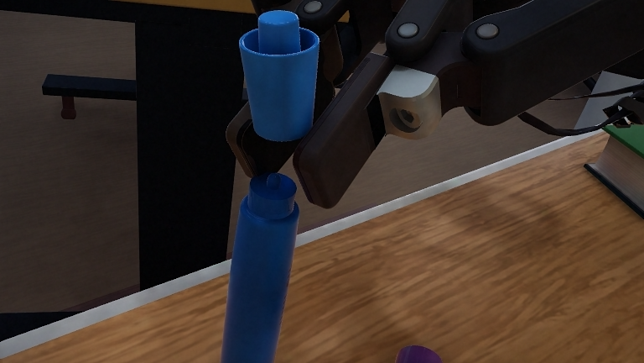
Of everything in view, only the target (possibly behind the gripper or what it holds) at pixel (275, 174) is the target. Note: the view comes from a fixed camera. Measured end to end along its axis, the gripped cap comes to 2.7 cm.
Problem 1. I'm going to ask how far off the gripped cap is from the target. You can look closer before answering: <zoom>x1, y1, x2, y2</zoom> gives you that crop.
<zoom>130, 0, 370, 240</zoom>
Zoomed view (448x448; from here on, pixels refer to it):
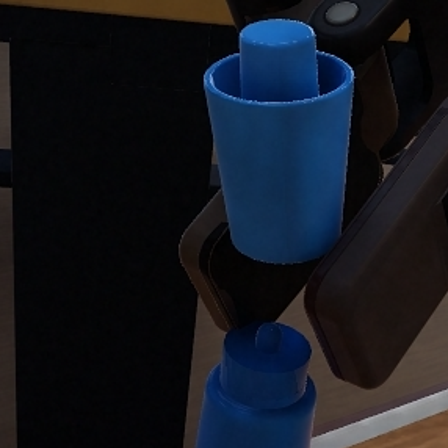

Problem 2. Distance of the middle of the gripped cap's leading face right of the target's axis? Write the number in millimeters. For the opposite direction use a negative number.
+0.2

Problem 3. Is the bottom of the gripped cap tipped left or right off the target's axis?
Right

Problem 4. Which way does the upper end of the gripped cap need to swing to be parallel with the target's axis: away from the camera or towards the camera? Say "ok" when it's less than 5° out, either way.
ok

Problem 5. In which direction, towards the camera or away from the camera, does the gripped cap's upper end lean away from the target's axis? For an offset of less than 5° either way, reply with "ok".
ok

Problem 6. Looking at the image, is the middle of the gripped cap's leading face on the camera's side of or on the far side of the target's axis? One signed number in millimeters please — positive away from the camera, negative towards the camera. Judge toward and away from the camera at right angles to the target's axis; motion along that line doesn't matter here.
+0.3
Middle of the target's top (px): (271, 326)
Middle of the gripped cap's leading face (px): (286, 235)
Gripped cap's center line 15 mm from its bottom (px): (281, 129)
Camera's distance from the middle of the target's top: 14.7 cm
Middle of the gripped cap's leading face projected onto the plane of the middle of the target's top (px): (272, 325)
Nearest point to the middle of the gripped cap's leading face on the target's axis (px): (284, 236)
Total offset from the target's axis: 0.4 mm
